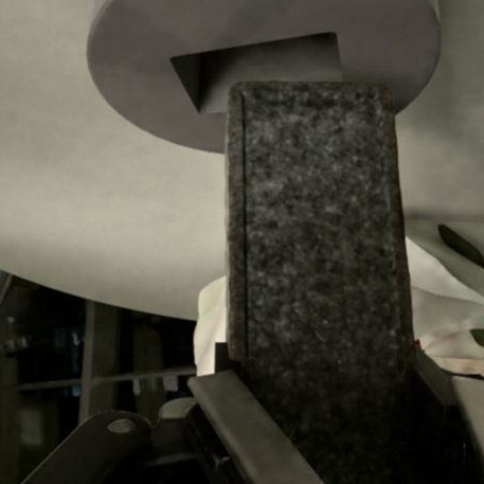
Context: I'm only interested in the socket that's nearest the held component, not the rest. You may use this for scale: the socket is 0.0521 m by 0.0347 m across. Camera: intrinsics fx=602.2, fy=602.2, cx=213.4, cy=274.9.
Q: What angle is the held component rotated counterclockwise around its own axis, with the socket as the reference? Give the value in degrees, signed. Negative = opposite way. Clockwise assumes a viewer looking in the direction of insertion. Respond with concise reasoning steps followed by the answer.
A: Across its leading end, its midline runs from (230,107) to (373,108)
Matched to the socket, that would run from (232,117) to (375,97)
So it's rolled about 16° clockwise
=> -16
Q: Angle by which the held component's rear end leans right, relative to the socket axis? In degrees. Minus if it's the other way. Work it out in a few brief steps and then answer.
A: Leading end at (302,108)
50 mm back along its center line: (308,257)
If it were straight, that would be at (305,257)
The difference has a component of 3.1 px right
At about 3.42 px/mm, that's 3.1 / 3.42 = 0.9 mm
Its rear end leans asin(0.9 / 50) = 1° that way, so its leading end points left
=> 1
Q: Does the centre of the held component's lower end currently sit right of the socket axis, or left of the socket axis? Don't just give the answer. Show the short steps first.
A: Leading end at (302,108), socket at (260,77)
Gap along the axis ≈ 12.3 mm
Pushed straight in, it lands at (301,74)
Its miss has a component of 41.1 px right
Scale that way ≈ 3.09 px/mm
Offset = 41.1 / 3.09 = 13.3 mm
=> Right
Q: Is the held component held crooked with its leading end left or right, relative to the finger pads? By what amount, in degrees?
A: 0°
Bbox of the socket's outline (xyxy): [167, 30, 344, 114]
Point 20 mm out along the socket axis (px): (260,132)
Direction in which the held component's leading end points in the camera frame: [0.00, -0.96, 0.28]
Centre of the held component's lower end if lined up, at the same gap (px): (260,110)
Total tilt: 1°
